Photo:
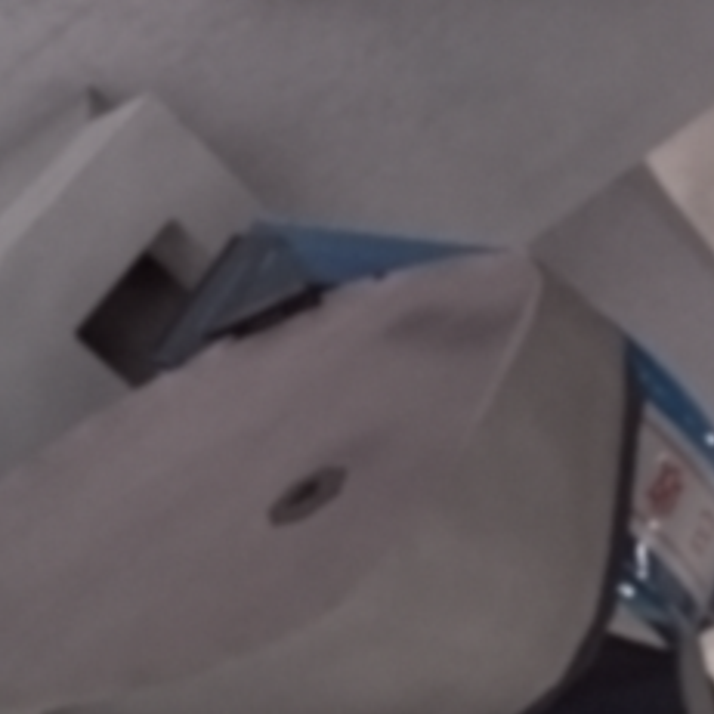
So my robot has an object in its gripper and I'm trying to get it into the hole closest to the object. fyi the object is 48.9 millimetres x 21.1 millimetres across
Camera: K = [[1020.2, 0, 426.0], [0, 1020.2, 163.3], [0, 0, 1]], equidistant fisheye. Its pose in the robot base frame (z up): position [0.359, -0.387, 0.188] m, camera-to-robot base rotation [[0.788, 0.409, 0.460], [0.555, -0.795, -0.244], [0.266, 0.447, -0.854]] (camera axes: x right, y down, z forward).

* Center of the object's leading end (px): [320, 401]
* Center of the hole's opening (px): [244, 387]
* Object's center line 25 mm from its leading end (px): [442, 434]
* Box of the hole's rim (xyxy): [71, 215, 395, 541]
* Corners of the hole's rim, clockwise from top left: [172, 215], [395, 428], [314, 541], [71, 333]
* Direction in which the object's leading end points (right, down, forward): [-0.60, 0.04, 0.80]
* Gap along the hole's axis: 24.6 mm
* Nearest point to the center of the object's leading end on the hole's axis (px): [321, 406]
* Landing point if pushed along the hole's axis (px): [243, 382]
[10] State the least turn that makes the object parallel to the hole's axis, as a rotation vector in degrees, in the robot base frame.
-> [-1, -3, 2]
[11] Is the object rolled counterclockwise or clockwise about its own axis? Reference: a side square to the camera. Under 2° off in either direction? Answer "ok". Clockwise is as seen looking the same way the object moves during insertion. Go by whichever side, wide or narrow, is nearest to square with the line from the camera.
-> Clockwise
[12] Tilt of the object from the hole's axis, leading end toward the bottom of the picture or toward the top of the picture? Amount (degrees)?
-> 1° up
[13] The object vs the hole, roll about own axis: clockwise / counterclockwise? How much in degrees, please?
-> 4° counterclockwise
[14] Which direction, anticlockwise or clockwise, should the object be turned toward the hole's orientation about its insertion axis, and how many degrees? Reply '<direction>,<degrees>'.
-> clockwise,4
